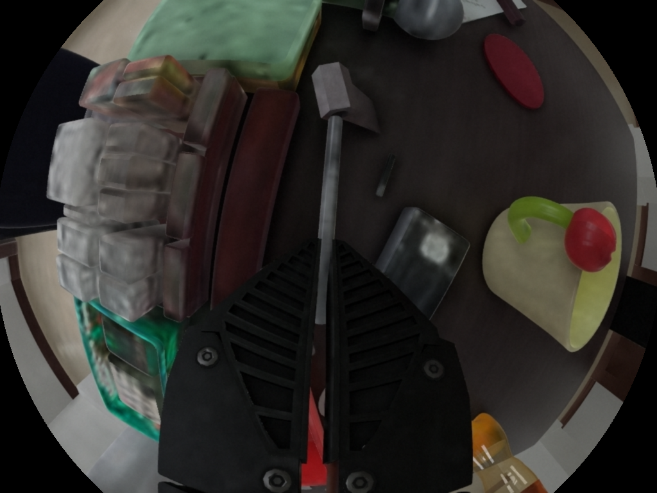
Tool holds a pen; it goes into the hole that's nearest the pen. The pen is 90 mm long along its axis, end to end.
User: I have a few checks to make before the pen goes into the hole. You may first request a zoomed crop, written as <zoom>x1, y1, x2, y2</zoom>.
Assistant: <zoom>270, 80, 370, 180</zoom>
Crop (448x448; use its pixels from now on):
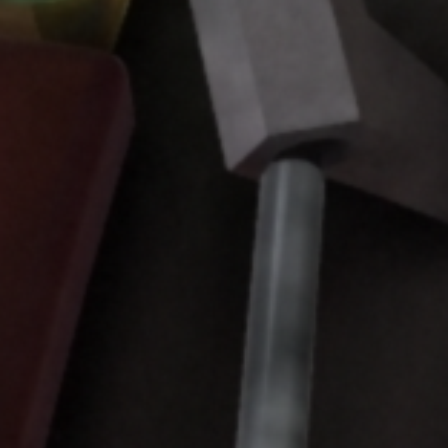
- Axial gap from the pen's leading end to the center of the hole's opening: 1.8 mm
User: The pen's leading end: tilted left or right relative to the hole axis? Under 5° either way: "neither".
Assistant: Right
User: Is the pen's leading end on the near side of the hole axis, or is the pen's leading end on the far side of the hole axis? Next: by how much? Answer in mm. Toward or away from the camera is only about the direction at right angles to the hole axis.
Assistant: Near side, 0.6 mm
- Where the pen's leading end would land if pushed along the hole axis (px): [290, 158]
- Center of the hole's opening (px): [314, 155]
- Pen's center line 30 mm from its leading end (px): [272, 438]
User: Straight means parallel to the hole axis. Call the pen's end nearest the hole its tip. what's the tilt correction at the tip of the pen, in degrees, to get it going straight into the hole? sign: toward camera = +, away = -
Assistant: +15.0°
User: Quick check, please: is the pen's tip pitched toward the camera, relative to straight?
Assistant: No
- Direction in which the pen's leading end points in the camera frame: [0.08, -1.00, 0.04]
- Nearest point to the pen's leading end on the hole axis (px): [317, 170]
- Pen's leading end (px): [293, 173]
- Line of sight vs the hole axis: 68.6°
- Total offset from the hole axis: 2.6 mm
